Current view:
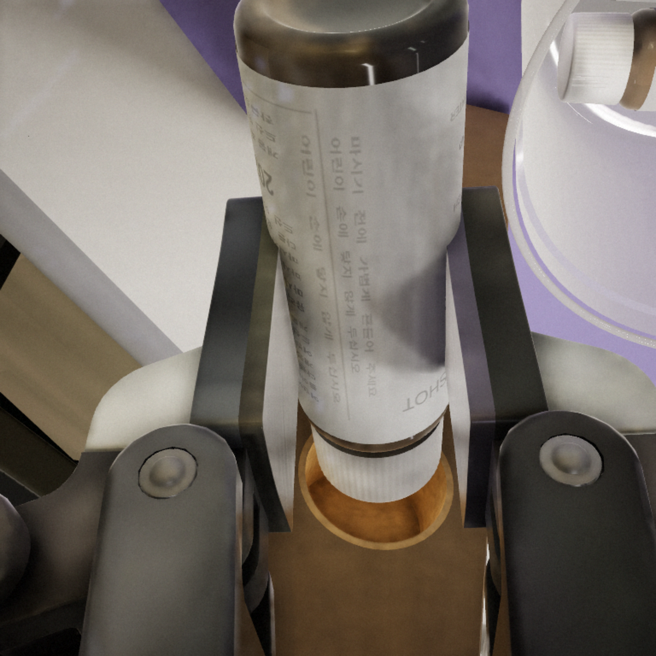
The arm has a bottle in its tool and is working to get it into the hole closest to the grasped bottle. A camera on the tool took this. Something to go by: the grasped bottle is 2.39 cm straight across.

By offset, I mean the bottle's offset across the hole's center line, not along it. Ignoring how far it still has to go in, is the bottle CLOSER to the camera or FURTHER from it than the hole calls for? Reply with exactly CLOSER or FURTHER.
FURTHER
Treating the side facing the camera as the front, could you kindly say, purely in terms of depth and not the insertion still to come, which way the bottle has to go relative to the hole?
Toward the front
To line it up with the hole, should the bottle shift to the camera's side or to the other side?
the camera's side
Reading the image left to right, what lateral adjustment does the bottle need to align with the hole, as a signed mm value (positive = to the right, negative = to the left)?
+1.0 mm
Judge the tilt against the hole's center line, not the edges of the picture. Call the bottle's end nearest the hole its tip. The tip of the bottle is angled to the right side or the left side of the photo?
It is angled to the right side.
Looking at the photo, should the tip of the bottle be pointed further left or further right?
It should be pointed further left.
